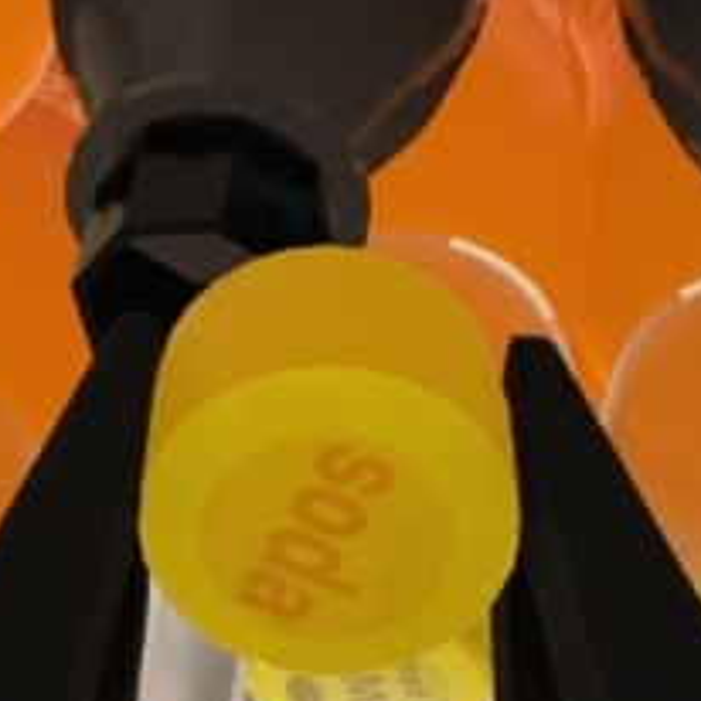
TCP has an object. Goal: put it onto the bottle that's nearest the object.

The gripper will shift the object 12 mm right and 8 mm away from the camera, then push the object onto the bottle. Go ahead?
No. That move goes the wrong way. Swing the object's rear end 3° left and 13° away from the camera, pivoting on its leading end. Shift the object 12 mm left and 8 mm away from the camera. Then slide it straight on.
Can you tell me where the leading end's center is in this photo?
[327, 396]
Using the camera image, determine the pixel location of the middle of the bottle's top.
[193, 315]
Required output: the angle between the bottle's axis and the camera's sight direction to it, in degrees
43°
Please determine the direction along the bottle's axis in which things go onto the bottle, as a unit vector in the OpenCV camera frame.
[0.13, -0.63, 0.77]
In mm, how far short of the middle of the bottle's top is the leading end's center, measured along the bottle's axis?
15 mm
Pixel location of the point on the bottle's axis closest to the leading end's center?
[168, 436]
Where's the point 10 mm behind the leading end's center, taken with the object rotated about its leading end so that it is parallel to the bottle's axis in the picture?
[316, 488]
